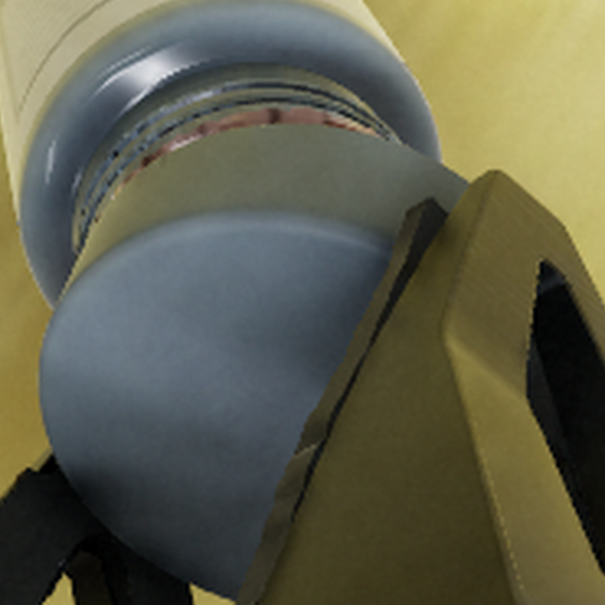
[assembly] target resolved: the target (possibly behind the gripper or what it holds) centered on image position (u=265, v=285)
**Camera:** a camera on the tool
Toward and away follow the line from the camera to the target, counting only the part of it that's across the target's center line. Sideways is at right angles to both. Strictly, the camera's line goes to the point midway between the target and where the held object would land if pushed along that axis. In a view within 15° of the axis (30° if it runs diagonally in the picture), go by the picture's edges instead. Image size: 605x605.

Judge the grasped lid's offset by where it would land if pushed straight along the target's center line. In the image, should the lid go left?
Yes

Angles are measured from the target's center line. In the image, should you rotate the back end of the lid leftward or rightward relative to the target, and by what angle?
Rightward, 23.5°

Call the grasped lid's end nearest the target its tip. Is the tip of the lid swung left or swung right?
It's swung right.

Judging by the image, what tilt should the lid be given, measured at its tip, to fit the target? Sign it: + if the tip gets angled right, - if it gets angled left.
-23.5°

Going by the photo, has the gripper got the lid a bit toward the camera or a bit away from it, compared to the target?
A bit away from the camera, 1.2 mm.

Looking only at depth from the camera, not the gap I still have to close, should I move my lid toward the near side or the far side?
Toward the near side.
